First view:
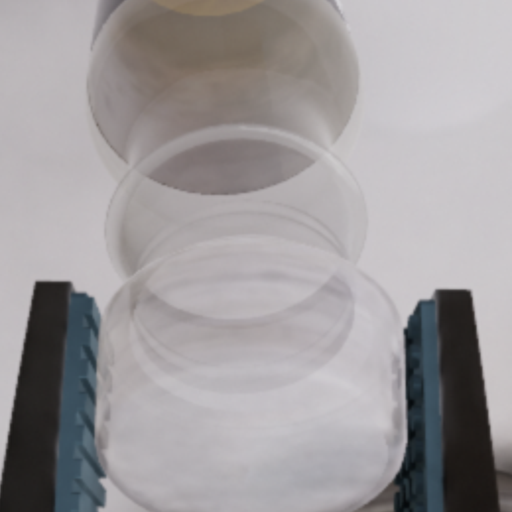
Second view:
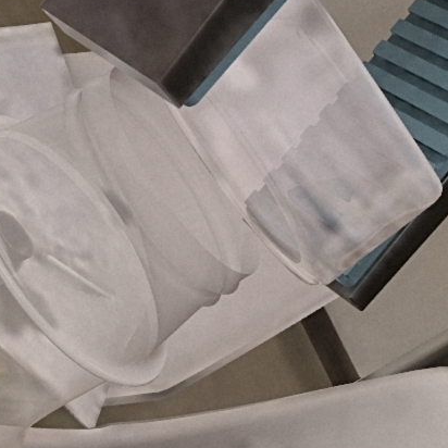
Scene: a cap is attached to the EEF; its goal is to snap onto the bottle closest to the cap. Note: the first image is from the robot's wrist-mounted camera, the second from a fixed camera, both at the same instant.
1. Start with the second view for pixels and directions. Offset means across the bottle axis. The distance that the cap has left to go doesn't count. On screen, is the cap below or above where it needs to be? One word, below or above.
below
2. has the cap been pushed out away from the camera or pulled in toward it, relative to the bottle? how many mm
pulled in toward the camera, 1.5 mm
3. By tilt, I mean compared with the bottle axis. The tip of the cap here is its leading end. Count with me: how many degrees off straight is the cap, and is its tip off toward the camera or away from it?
5.8 degrees, toward the camera.
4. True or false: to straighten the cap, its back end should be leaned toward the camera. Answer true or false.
true
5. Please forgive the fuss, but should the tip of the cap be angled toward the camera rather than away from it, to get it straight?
No
